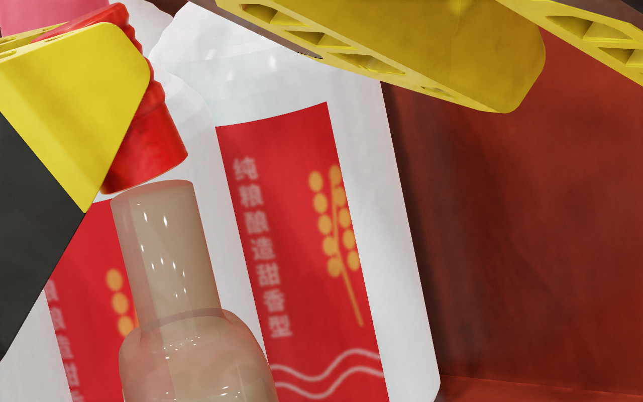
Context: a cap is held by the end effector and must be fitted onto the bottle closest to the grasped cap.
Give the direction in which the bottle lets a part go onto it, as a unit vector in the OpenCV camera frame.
[0.20, 0.94, 0.28]

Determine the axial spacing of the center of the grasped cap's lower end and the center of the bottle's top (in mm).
3.6

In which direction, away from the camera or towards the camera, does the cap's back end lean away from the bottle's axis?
away

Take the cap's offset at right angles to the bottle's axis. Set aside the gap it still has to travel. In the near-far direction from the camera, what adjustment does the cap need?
Move it nearer the camera.

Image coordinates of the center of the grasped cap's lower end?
[145, 175]

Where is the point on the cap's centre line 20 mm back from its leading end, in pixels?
[107, 92]

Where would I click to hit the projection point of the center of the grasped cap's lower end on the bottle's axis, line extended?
[147, 178]

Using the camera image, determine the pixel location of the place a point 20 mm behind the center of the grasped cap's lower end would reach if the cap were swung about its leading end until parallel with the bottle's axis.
[124, 87]

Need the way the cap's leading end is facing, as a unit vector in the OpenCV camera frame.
[0.40, 0.90, 0.18]

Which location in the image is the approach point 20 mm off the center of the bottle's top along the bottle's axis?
[130, 105]

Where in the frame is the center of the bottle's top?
[151, 193]

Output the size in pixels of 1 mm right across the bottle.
4.6

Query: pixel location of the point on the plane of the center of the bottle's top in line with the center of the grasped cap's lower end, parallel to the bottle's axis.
[149, 191]
